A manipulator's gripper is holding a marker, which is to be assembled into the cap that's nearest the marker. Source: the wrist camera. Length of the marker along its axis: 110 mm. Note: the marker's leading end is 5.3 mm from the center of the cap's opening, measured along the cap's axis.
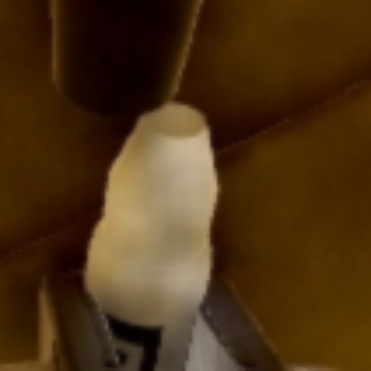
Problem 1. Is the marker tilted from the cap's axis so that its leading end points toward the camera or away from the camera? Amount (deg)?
0°
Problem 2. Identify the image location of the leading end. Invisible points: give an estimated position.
(174, 120)
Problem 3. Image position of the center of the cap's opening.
(114, 82)
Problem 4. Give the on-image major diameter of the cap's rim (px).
119 px
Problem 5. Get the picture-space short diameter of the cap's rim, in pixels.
62 px
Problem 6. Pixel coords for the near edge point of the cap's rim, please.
(108, 113)
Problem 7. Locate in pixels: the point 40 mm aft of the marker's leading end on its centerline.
(134, 340)
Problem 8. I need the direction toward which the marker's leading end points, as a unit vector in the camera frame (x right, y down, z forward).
[0.02, -0.75, -0.66]
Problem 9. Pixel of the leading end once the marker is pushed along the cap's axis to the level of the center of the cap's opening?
(180, 84)
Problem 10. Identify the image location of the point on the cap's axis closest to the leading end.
(110, 118)
